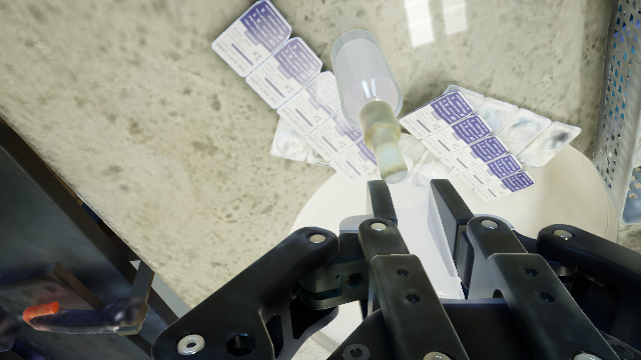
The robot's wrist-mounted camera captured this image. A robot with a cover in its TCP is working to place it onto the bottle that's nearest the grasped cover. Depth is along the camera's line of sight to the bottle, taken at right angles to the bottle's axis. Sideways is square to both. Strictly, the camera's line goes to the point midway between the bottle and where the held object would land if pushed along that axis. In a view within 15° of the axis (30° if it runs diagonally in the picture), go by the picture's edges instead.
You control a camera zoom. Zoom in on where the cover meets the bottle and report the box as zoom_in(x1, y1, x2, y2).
zoom_in(330, 120, 500, 290)
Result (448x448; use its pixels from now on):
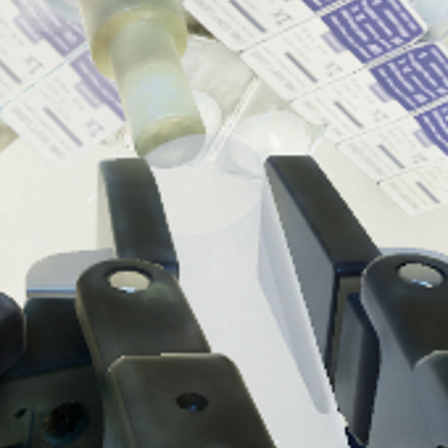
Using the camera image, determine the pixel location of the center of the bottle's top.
(171, 144)
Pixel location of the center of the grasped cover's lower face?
(196, 186)
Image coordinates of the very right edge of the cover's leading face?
(265, 168)
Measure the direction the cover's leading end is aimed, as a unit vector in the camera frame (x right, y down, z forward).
[-0.01, -0.65, 0.76]
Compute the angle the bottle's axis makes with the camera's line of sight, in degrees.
42
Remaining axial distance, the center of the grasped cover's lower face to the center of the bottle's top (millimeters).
12.9 mm
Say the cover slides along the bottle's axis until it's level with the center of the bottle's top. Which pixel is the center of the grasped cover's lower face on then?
(179, 134)
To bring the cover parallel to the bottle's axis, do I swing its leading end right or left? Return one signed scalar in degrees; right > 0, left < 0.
-3
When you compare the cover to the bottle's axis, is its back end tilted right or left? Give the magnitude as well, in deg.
3 deg left
